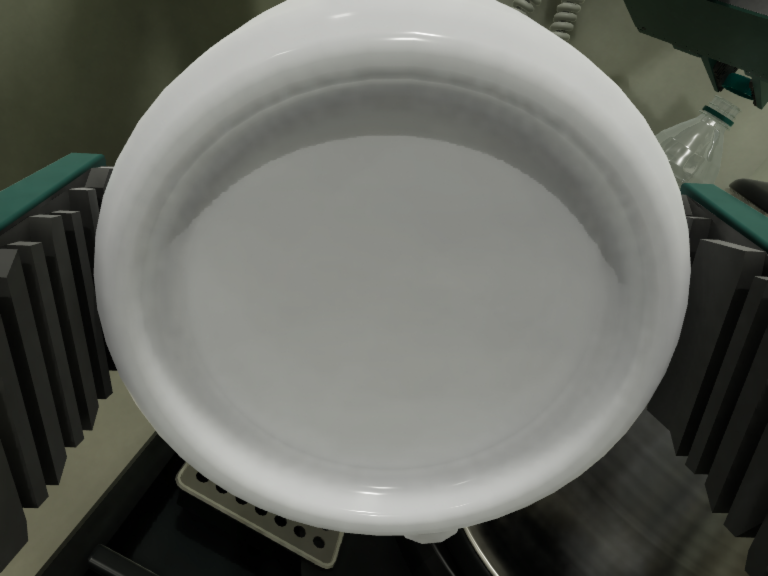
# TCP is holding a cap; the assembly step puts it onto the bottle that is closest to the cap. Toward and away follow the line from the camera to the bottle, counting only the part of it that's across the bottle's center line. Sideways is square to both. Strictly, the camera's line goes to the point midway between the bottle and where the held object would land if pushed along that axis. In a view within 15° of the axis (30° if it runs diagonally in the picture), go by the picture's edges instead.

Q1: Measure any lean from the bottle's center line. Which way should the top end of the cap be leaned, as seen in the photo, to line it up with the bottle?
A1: Right

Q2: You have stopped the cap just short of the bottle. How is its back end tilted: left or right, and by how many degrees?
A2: Left, 7°

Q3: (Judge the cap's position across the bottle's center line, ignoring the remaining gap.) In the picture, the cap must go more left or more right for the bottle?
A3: More left

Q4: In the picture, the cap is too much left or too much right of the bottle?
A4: Too much right

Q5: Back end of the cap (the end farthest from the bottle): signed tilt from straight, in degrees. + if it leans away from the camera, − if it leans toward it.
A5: 2°

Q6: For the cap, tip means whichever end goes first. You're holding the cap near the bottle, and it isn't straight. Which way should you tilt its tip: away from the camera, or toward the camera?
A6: away

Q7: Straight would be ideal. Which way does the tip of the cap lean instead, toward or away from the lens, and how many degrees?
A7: Toward the lens, 2°
